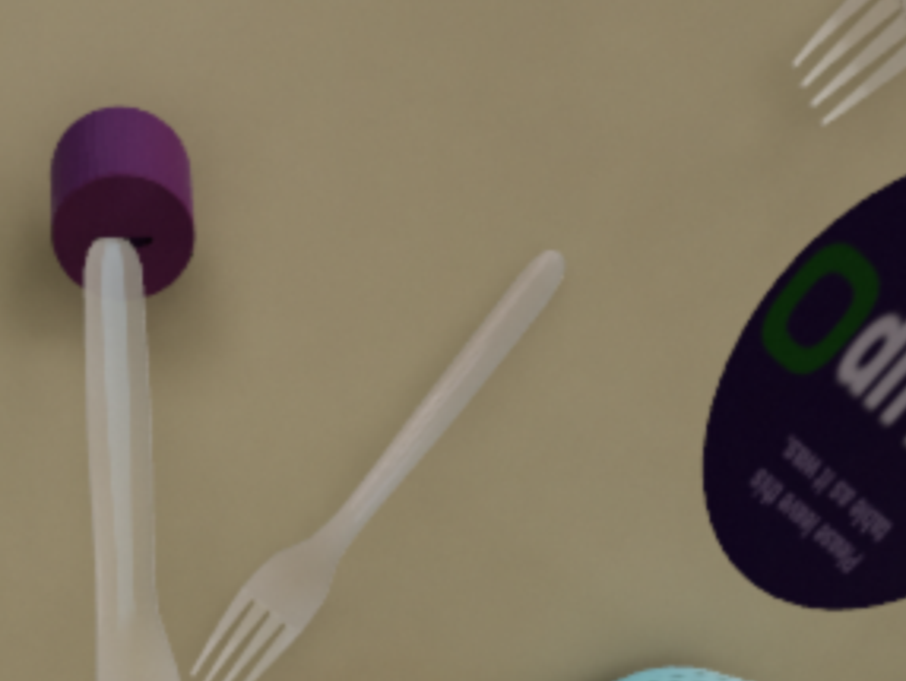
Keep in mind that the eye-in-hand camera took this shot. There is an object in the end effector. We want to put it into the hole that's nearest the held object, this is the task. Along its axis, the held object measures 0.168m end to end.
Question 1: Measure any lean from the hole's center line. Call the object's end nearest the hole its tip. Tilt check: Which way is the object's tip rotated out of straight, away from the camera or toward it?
The tip is rotated 6.0° away from the camera.

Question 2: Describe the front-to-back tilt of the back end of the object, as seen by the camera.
Leaning toward the camera

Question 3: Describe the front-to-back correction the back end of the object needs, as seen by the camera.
Leaning away from the camera

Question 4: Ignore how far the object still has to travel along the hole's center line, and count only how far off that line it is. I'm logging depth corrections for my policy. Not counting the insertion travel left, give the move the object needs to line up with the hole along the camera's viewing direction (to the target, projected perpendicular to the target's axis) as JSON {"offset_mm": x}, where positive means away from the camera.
{"offset_mm": 5.8}

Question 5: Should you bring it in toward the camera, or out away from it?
Out away from it

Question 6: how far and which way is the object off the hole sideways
2.6 mm left

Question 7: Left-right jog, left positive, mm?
-2.6 mm

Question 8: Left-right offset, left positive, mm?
2.6 mm
